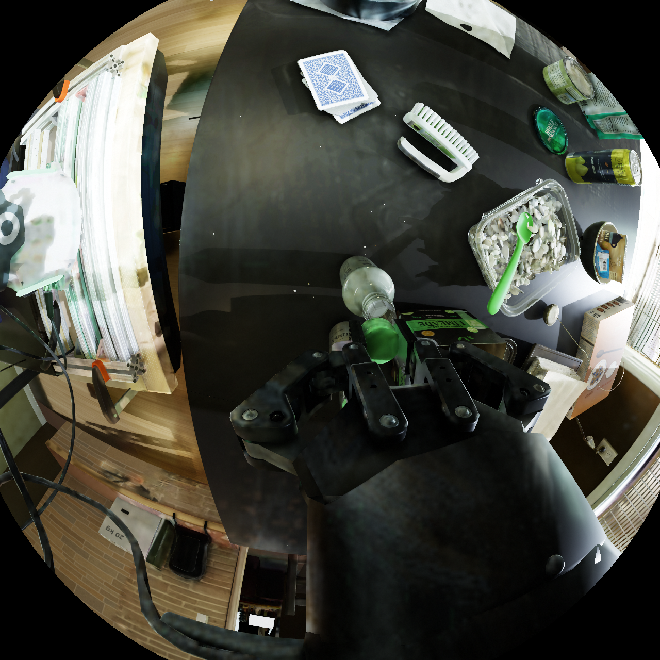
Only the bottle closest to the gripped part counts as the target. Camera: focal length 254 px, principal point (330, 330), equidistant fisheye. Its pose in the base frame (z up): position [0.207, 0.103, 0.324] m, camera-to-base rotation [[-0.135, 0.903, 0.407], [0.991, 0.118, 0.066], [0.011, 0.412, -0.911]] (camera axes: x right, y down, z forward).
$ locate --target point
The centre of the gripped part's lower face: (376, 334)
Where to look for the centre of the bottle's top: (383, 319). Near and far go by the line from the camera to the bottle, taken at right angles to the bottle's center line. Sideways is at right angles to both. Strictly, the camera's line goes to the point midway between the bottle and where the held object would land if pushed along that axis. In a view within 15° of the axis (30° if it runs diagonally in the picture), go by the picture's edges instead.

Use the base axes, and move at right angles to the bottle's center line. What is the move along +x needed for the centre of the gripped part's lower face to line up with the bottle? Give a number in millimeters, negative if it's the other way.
-7.7
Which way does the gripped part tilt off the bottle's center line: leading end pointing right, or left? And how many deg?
0°
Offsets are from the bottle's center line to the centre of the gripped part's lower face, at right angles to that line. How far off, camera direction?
3.0 mm too far from the camera.
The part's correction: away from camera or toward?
Toward the camera.
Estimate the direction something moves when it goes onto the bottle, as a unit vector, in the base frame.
[0.00, 0.00, -1.00]
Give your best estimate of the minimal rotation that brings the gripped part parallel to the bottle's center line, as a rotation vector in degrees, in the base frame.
[0, 0, 0]
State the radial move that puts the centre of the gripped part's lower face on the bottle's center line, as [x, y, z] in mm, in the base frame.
[-7.7, 5.7, 0.0]
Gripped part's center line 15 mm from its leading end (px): (380, 345)
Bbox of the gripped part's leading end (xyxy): [357, 317, 394, 351]
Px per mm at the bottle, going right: 1.4
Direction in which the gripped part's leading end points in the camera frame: [-0.01, -0.41, 0.91]
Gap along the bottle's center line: 10.6 mm
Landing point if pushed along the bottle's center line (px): (373, 328)
